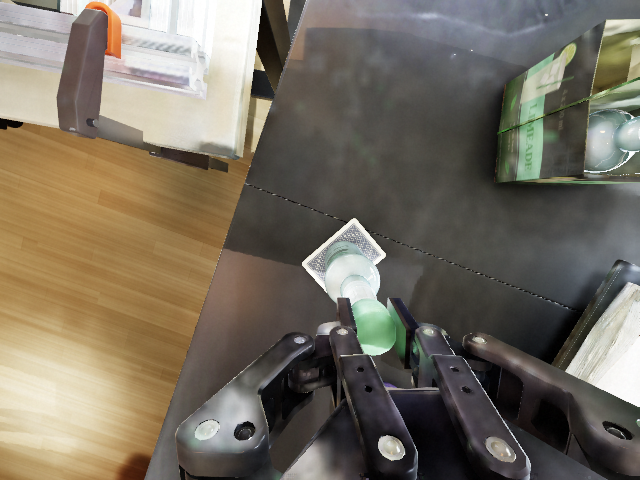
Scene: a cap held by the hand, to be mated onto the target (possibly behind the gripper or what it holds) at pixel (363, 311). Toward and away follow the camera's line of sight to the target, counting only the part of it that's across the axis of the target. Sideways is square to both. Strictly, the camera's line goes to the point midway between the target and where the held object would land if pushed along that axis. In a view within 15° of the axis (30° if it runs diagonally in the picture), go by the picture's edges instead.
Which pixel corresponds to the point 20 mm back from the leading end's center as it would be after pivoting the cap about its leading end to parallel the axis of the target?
[373, 333]
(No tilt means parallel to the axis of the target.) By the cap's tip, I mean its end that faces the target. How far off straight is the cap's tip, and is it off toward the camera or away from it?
2.8°, away from the camera
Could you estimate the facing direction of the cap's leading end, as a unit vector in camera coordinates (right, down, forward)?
[0.00, -0.10, 1.00]
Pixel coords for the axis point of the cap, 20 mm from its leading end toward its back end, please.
[373, 331]
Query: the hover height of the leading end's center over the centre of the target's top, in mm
14.3 mm
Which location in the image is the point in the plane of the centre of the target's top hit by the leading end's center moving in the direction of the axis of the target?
[363, 308]
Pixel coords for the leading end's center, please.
[367, 317]
